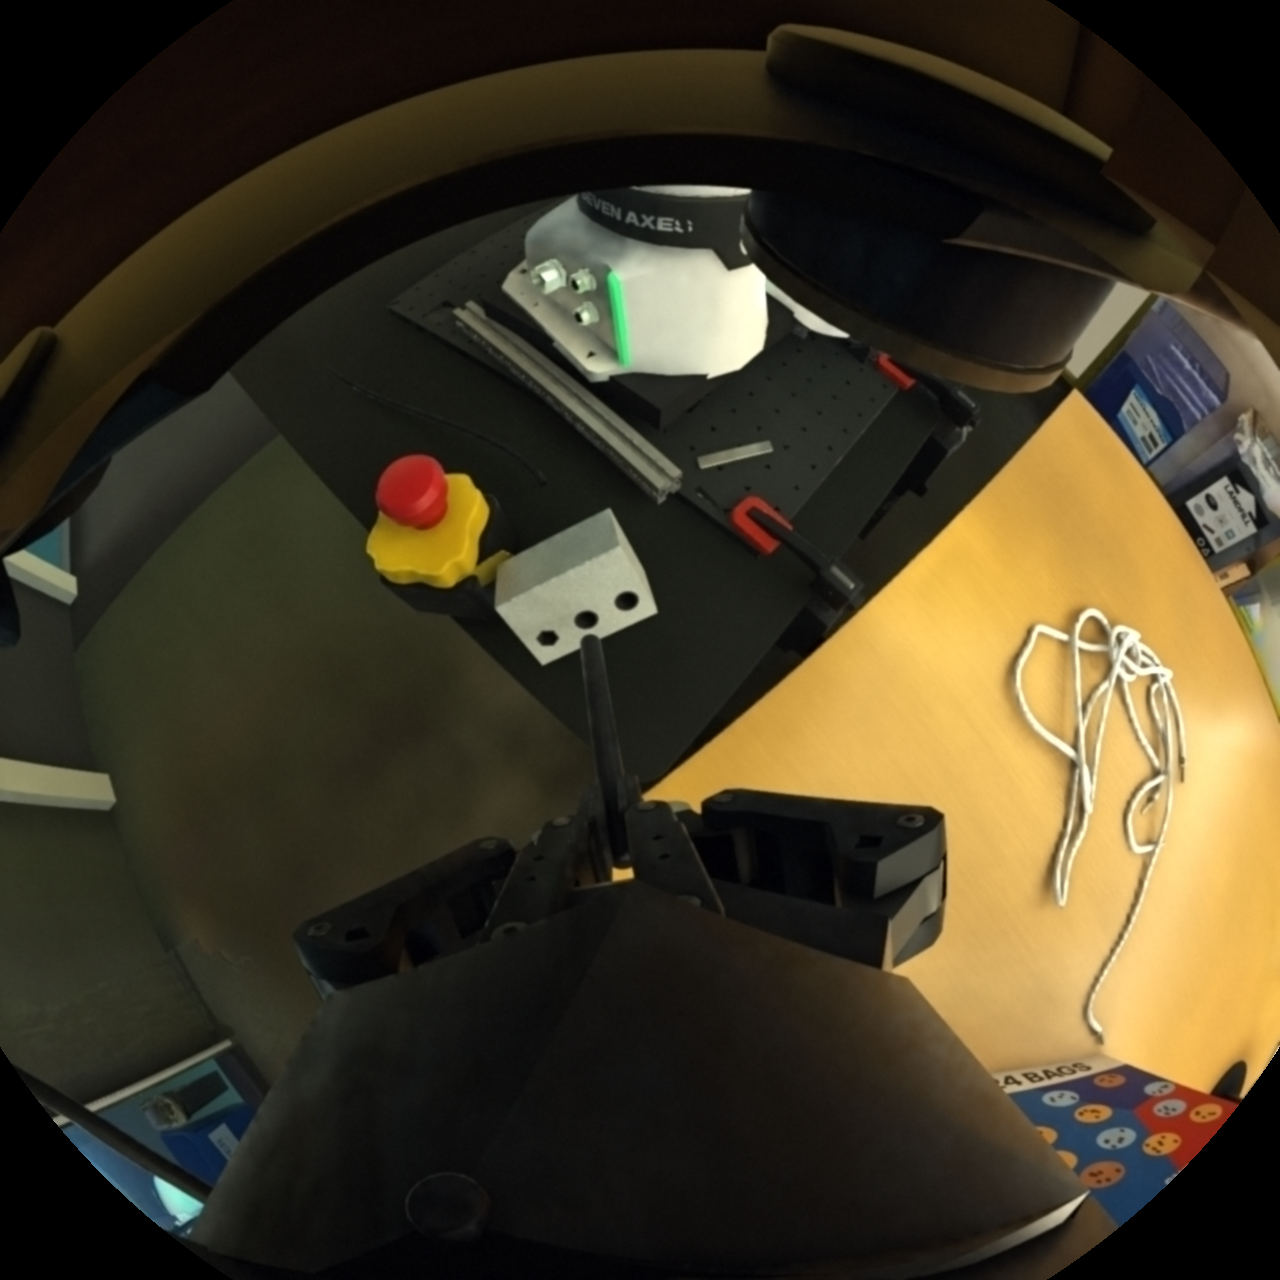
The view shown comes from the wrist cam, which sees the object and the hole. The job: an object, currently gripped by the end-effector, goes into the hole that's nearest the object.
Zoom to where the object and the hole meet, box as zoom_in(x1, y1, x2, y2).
zoom_in(490, 530, 640, 680)
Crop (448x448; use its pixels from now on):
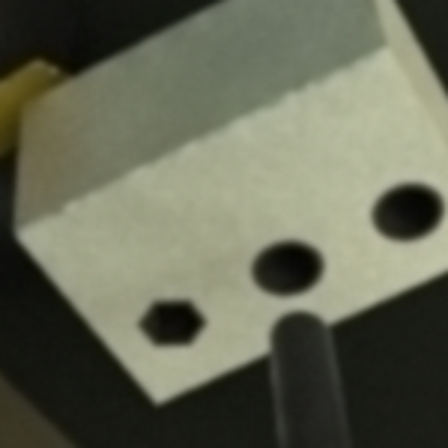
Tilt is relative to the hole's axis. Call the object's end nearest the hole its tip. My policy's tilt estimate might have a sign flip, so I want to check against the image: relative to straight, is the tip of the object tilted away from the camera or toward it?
The tip is tilted away from the camera.
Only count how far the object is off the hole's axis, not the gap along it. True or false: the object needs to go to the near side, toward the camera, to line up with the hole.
False
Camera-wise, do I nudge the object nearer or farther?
farther
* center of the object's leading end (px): (298, 328)
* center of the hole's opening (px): (288, 269)
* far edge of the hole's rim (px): (291, 292)
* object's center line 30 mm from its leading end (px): (314, 444)
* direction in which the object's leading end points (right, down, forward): [-0.16, -0.57, 0.81]
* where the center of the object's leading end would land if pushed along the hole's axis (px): (286, 252)
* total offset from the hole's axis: 3.8 mm
